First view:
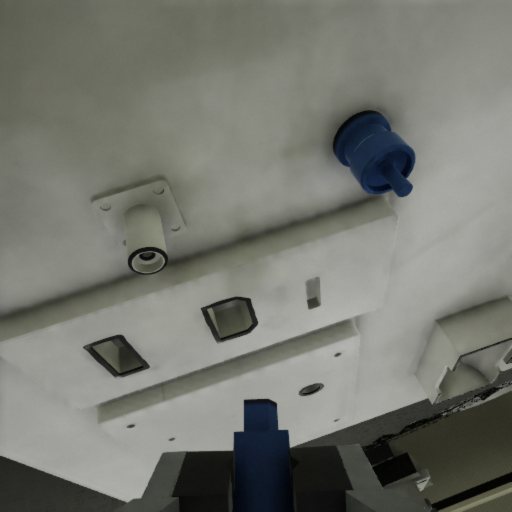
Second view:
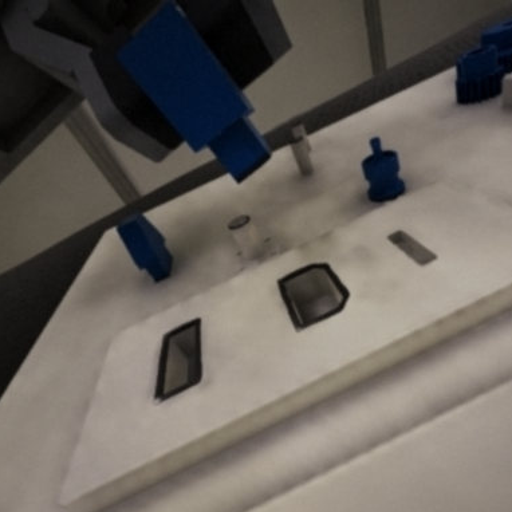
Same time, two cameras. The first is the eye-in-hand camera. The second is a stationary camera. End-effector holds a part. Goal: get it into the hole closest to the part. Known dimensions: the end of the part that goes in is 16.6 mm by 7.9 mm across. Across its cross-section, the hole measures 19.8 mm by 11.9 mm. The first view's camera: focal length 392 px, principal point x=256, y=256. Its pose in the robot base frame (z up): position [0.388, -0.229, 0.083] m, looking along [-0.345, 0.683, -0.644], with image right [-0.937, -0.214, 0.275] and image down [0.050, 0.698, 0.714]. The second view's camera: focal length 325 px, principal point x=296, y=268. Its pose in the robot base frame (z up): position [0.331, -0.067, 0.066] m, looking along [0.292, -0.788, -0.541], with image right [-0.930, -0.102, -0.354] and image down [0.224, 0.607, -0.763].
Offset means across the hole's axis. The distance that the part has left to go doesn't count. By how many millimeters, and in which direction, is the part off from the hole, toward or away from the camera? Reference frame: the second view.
4.5 mm away from the camera
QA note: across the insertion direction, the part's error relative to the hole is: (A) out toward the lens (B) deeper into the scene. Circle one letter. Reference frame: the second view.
B
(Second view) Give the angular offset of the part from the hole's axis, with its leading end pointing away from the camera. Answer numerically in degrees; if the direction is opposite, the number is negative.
-10
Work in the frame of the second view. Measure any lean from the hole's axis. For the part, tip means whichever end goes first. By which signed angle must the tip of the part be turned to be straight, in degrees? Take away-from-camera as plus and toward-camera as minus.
+10°
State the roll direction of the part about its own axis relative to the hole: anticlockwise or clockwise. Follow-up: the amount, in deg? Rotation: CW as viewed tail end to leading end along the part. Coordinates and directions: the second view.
clockwise, 8 degrees
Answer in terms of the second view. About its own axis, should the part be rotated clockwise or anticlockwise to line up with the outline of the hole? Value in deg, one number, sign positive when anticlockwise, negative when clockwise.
8
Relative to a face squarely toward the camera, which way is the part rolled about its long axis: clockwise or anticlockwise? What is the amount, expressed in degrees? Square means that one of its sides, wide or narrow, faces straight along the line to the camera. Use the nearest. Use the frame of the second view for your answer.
clockwise, 7 degrees
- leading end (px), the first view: x=261, y=416
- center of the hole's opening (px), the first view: x=232, y=319
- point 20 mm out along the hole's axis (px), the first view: x=248, y=377
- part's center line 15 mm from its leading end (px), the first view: x=263, y=480
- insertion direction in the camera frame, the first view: [-0.27, -0.71, 0.64]
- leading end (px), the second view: x=257, y=165
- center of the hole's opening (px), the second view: x=311, y=290
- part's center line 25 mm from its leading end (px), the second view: x=170, y=51
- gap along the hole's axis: 32.8 mm
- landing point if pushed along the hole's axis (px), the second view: x=308, y=280
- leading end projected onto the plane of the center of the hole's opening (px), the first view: x=230, y=311
